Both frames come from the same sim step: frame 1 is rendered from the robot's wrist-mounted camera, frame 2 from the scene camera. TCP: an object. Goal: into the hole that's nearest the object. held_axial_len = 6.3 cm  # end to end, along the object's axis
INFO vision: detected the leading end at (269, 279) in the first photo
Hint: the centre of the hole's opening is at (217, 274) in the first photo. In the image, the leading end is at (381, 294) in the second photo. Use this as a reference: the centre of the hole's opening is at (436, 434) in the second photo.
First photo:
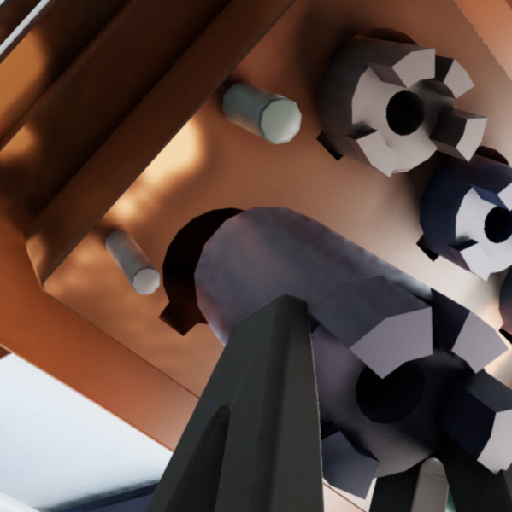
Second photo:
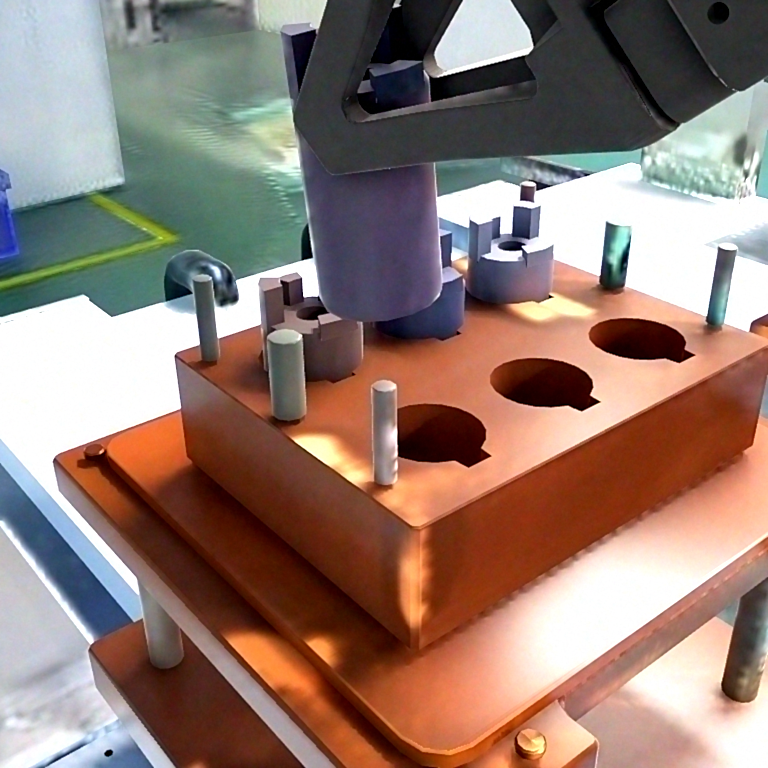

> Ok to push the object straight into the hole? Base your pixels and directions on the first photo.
No. Tilt the object's rear end 4° to the right and 4° toward the bottom of the picture, pivoting on its leading end. Shift the object 2.3 mm to the right and 13.5 mm toward the bottom of the picture. Then slide it straight in.
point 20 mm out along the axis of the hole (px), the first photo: (246, 304)
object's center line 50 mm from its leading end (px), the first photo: (382, 381)
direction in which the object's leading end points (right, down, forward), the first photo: [-0.37, -0.28, 0.89]
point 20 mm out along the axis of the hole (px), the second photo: (437, 366)
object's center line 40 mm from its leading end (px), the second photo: (363, 128)
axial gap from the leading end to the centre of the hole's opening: 40.3 mm
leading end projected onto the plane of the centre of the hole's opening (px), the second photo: (383, 438)
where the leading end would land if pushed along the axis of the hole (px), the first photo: (204, 220)
